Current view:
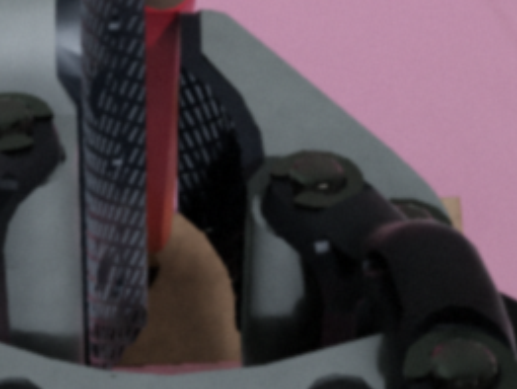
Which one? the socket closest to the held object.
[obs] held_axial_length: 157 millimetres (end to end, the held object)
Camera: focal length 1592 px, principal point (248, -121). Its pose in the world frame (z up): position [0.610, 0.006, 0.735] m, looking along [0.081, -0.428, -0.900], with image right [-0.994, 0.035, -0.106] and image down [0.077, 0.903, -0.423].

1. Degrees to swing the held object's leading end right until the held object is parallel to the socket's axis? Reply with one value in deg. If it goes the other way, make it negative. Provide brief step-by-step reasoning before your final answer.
Leading end at (149, 233)
50 mm back along its center line: (152, 172)
If it were straight, that would be at (104, 170)
The difference has a component of 48.2 px right
At about 5.61 px/mm, that's 48.2 / 5.61 = 8.6 mm
Its top leans asin(8.6 / 50) = 10° that way, so its leading end points left
Answer: +10
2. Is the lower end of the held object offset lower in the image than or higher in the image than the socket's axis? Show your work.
Leading end at (149, 233), socket at (129, 267)
Gap along the axis ≈ 3.0 mm
Pushed straight in, it lands at (152, 236)
Its miss has a component of 30.6 px toward the top of the picture
Scale that way ≈ 4.9 px/mm
Offset = 30.6 / 4.9 = 6.2 mm
Answer: Higher
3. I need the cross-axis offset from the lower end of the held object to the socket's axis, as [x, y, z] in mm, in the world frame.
[4.7, 6.1, 0.0]
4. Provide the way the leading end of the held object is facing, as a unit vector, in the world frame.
[0.17, -0.02, -0.99]
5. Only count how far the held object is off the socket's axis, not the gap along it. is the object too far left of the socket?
no
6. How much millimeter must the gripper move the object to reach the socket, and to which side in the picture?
4.5 mm to the left
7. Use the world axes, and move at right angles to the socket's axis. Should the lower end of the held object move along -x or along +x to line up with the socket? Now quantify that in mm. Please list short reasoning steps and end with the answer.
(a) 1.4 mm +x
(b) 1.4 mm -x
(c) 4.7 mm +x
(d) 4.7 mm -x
Move right ≈ -4.5 mm, along [-1.00, 0.04, 0.00]
Move toward the bottom of the picture ≈ 6.2 mm, along [0.04, 1.00, 0.00]
x: -4.5 × -1.0 + 6.2 × 0.04 = 4.7 mm
Answer: c
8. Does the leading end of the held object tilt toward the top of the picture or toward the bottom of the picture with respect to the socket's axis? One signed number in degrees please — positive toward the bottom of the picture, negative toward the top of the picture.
-1
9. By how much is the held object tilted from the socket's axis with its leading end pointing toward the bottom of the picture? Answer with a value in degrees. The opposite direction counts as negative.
-1
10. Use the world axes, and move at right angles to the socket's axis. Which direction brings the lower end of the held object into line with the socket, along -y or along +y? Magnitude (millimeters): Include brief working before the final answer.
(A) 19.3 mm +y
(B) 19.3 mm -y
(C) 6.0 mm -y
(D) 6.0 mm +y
Move right ≈ -4.5 mm, along [-1.00, 0.04, 0.00]
Move toward the bottom of the picture ≈ 6.2 mm, along [0.04, 1.00, 0.00]
y: -4.5 × 0.04 + 6.2 × 1.0 = 6.0 mm
Answer: D
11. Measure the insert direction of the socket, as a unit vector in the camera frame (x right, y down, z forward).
[0.11, 0.42, 0.90]
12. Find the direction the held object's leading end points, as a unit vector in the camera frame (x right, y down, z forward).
[-0.07, 0.42, 0.91]
